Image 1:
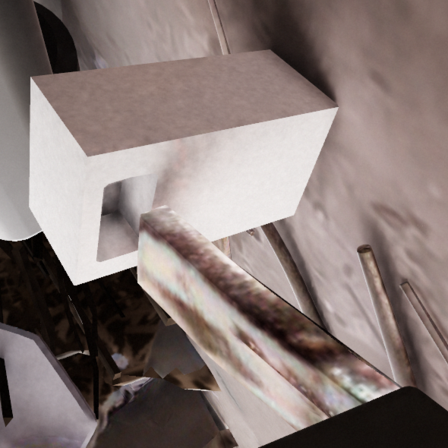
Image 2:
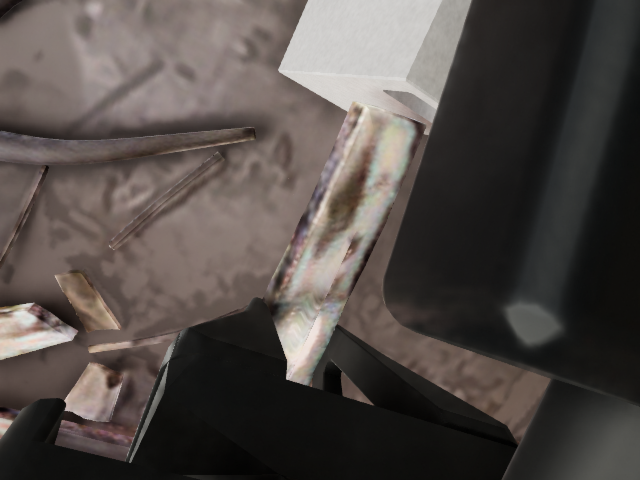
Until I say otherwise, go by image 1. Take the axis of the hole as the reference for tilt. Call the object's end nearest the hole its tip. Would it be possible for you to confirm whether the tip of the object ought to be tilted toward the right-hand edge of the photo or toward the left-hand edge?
It ought to be tilted toward the right-hand edge.

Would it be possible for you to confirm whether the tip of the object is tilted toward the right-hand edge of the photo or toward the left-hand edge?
It is tilted toward the left-hand edge.

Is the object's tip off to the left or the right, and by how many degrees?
The left, 11°

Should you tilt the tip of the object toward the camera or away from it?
toward

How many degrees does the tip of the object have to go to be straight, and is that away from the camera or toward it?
2°, toward the camera

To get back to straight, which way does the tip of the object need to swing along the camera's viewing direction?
Toward the camera

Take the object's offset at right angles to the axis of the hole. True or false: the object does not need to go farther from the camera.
True

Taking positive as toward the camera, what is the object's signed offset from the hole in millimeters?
-9.4 mm

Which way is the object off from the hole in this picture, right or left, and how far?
Right, 1.4 mm

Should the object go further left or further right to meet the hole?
left

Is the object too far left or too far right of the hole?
right

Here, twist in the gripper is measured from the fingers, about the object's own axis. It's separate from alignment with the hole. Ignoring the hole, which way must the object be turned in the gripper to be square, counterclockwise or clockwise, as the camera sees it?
It must be turned counterclockwise in the gripper.

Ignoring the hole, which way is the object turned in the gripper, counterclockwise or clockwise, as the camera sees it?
It's turned clockwise in the gripper.
